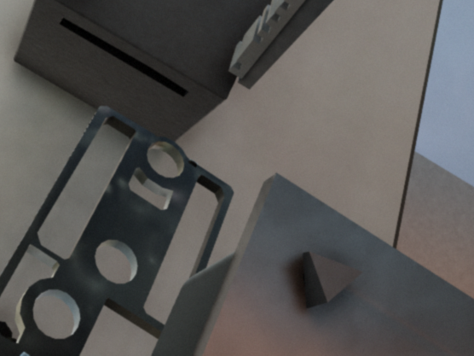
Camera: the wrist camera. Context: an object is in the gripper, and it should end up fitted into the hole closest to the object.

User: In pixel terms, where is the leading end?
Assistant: x=168, y=143
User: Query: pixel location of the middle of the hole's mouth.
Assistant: x=123, y=56
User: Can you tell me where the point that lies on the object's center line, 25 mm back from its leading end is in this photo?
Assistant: x=131, y=220
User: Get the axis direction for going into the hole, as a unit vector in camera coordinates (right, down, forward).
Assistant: [0.45, -0.77, 0.46]
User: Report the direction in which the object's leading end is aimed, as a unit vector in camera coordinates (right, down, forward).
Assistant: [0.38, -0.58, 0.72]
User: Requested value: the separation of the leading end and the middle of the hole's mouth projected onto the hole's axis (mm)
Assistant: 20.4 mm
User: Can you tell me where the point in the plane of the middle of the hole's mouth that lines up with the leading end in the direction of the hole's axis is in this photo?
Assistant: x=200, y=77
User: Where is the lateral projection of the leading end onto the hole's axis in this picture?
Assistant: x=89, y=118
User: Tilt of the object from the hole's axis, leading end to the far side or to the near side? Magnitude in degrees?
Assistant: far side, 19°
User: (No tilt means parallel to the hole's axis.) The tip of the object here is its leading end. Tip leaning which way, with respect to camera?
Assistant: Away from the camera.
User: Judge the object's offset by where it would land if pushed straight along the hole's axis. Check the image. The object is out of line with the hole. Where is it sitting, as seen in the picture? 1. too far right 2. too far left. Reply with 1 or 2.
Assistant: 1
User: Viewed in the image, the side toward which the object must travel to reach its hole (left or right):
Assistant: Left
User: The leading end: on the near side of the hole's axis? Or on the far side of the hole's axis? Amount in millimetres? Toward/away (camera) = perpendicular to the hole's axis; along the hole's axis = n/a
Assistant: near side, 10.8 mm
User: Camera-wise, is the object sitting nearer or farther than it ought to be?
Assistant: nearer
